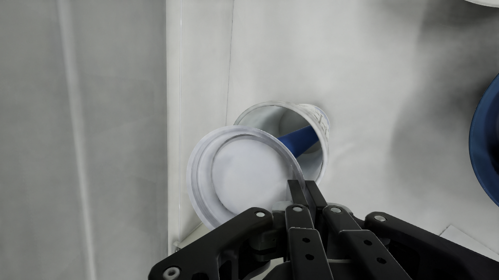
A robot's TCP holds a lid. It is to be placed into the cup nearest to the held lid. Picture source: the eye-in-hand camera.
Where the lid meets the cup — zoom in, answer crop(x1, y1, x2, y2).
crop(170, 40, 390, 260)
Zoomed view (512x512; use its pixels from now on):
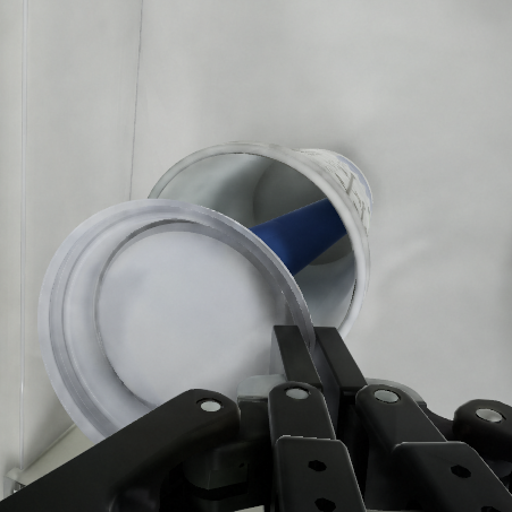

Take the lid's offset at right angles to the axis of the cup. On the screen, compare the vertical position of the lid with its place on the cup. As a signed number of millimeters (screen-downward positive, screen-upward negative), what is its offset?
+12.8 mm

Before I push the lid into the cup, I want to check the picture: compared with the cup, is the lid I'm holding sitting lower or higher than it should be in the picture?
lower

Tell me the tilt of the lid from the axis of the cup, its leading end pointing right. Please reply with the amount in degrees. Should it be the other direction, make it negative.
-3

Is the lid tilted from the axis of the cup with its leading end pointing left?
Yes

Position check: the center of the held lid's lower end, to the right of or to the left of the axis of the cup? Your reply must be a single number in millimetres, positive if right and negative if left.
-5.5

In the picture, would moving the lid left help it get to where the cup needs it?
No

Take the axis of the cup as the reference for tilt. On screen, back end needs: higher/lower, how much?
Lower, 2°

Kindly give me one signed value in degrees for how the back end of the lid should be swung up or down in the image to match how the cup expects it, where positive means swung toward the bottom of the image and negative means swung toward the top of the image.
+2°

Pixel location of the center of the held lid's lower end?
x=189, y=326

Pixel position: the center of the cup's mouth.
x=240, y=264

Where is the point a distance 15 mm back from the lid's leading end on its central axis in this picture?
x=171, y=342

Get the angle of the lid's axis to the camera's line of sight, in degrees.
30

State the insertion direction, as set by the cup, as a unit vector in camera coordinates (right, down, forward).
[0.43, -0.23, 0.87]

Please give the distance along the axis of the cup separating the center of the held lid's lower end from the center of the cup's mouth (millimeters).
32.9

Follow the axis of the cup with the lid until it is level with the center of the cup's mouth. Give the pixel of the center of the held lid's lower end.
x=225, y=294
